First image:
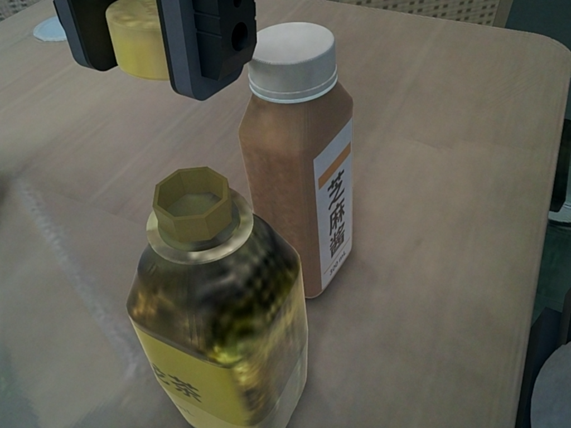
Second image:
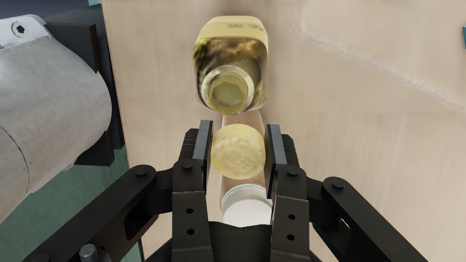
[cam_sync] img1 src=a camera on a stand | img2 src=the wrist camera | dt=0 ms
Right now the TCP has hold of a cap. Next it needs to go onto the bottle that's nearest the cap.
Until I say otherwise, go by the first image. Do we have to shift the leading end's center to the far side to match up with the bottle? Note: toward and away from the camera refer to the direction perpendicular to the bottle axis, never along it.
no
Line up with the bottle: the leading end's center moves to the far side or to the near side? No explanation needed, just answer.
near side
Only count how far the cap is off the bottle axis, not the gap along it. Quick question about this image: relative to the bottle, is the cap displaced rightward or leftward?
It's displaced rightward.
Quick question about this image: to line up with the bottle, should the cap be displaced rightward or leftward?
It should be displaced leftward.
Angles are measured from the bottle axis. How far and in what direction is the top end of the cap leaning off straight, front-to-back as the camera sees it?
6° away from the camera
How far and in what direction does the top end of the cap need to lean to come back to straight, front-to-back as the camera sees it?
6° toward the camera
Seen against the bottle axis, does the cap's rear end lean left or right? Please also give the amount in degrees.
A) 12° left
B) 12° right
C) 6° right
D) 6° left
C
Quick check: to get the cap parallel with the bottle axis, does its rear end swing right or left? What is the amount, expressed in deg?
left, 6°
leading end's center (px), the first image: [172, 60]
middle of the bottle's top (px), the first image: [190, 191]
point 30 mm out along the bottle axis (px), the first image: [168, 112]
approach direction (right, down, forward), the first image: [0.05, 0.68, 0.74]
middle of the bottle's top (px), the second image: [227, 98]
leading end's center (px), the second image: [237, 144]
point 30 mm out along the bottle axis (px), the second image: [224, 116]
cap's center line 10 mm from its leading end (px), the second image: [237, 155]
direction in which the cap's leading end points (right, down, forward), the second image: [0.04, -0.56, 0.83]
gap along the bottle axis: 36 mm
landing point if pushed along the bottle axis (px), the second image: [238, 118]
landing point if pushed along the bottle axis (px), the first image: [196, 158]
